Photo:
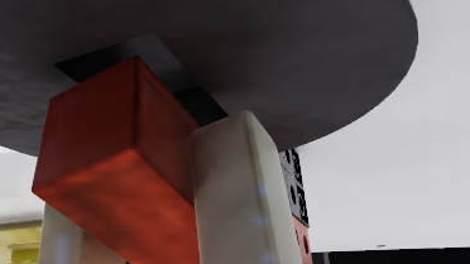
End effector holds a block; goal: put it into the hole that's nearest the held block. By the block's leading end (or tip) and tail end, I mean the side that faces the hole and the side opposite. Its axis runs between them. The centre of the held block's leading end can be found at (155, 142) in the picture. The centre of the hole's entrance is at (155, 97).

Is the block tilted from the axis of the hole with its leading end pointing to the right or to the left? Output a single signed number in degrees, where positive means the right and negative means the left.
+1

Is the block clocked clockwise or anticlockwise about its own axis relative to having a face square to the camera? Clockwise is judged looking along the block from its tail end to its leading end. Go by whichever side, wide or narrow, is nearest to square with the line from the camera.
Anticlockwise

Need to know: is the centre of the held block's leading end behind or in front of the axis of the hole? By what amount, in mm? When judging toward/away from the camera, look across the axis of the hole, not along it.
Behind, 0.1 mm

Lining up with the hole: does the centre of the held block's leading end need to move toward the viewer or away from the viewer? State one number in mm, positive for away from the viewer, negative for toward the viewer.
-0.1

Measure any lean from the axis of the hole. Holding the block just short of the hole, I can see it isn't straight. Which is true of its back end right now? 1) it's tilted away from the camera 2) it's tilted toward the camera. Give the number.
2

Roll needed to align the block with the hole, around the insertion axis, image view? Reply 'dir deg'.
cw 5

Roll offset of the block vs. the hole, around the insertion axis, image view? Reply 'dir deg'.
ccw 5
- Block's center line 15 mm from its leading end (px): (155, 186)
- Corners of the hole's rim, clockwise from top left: (51, 64), (152, 32), (237, 124), (156, 140)
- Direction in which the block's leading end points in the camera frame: [0.04, -0.73, 0.68]
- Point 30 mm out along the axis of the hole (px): (157, 197)
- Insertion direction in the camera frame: [0.00, -0.91, 0.42]
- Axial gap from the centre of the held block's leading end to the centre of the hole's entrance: 14.1 mm
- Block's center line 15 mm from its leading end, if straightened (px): (156, 194)
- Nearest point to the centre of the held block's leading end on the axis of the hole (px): (156, 142)
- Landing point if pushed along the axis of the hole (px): (154, 97)
